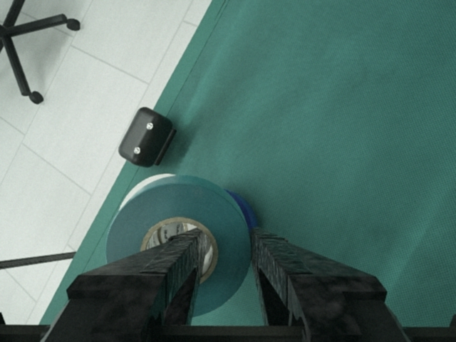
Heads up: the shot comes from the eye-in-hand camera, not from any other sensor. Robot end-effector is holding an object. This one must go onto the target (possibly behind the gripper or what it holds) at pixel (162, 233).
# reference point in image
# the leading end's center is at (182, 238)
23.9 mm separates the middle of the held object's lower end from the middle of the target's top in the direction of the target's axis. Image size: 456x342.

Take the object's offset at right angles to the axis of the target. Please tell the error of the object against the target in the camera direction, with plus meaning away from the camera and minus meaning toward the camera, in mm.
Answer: -27.8 mm

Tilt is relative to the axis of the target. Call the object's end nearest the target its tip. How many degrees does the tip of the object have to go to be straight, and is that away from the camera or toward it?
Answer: 22°, toward the camera

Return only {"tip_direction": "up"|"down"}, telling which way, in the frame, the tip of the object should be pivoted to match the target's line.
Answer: {"tip_direction": "down"}

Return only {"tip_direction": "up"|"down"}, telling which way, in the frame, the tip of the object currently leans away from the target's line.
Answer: {"tip_direction": "up"}
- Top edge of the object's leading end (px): (174, 175)
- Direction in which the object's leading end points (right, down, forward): [-0.06, -0.18, 0.98]
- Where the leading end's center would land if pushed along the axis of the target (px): (201, 236)
